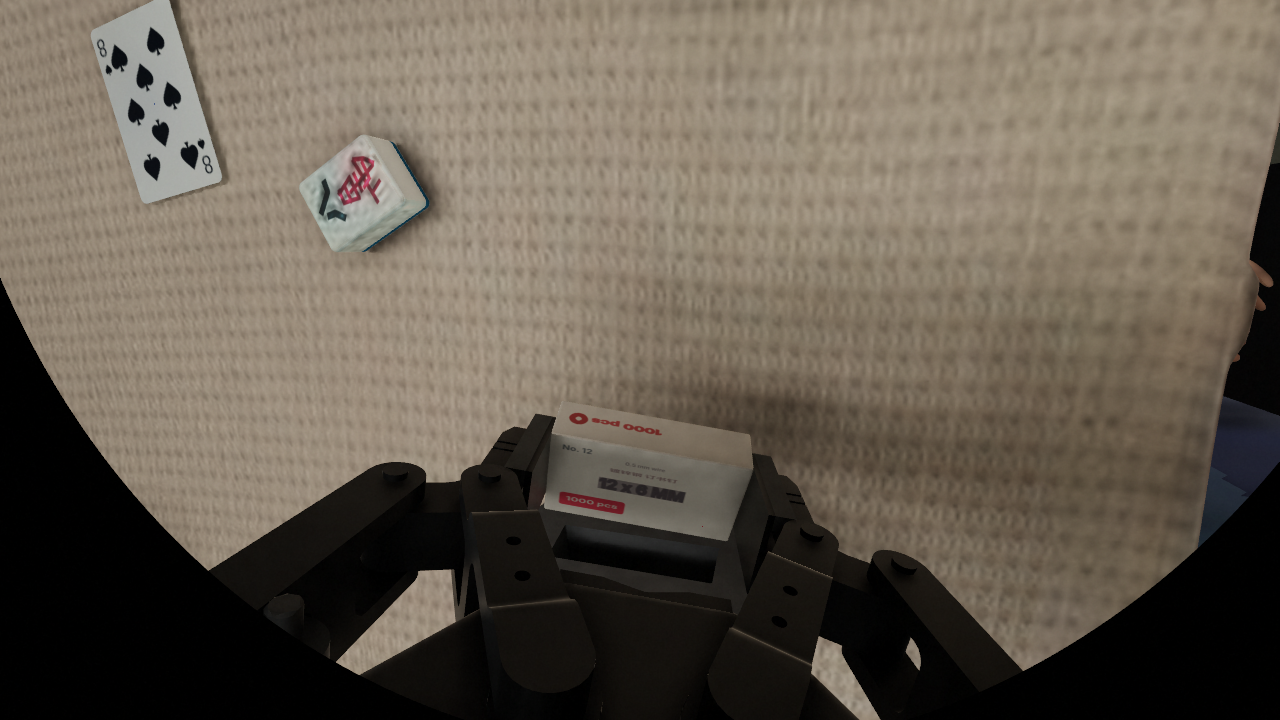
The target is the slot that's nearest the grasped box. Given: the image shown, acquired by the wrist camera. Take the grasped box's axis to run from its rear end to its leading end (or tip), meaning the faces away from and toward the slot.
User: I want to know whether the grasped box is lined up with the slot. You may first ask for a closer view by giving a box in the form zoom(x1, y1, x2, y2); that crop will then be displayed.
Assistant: zoom(400, 360, 760, 720)
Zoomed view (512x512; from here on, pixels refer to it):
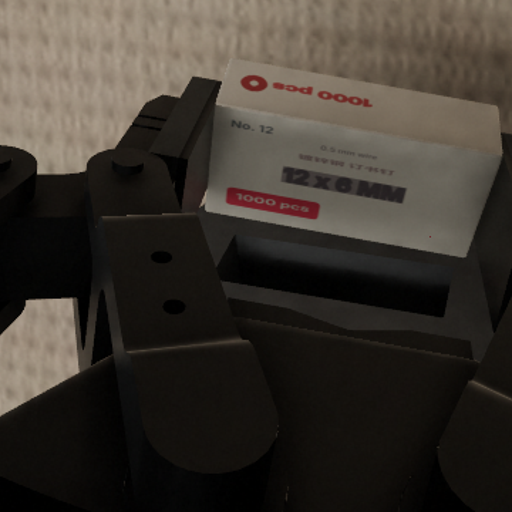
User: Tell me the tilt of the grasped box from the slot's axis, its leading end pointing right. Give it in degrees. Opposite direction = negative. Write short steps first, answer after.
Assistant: Leading end at [338, 208]
20 mm back along its center line: [353, 141]
If it were straight, that would be at [334, 130]
The difference has a component of 18.6 px right
At about 4.92 px/mm, that's 18.6 / 4.92 = 3.8 mm
Its rear end leans asin(3.8 / 20) = 11° that way, so its leading end points left
So: -11
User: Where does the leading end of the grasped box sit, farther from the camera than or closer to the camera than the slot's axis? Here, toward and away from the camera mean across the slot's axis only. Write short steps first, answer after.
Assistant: Leading end at [338, 208], slot at [331, 273]
Gap along the axis ≈ 27.6 mm
Pushed straight in, it lands at [344, 305]
Its miss has a component of 32.6 px closer to the camera
Scale that way ≈ 3.13 px/mm
Offset = 32.6 / 3.13 = 10.4 mm
So: closer
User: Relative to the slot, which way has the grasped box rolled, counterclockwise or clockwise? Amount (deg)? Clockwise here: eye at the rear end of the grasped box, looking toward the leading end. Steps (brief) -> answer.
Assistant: Across its leading end, its midline runs from [212, 185] to [464, 231]
Matched to the slot, that would run from [219, 169] to [463, 248]
So it's rolled about 10° counterclockwise
So: 10° counterclockwise
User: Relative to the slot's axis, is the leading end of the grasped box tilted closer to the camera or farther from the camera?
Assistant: farther
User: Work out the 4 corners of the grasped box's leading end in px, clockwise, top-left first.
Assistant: [219, 161], [463, 205], [465, 259], [204, 212]
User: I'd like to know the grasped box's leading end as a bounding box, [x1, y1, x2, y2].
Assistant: [204, 161, 465, 259]
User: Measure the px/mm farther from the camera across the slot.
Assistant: 3.0
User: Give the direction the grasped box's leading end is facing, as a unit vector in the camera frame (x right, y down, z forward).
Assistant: [-0.15, 0.82, 0.55]
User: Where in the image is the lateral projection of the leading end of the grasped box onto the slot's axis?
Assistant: [326, 179]
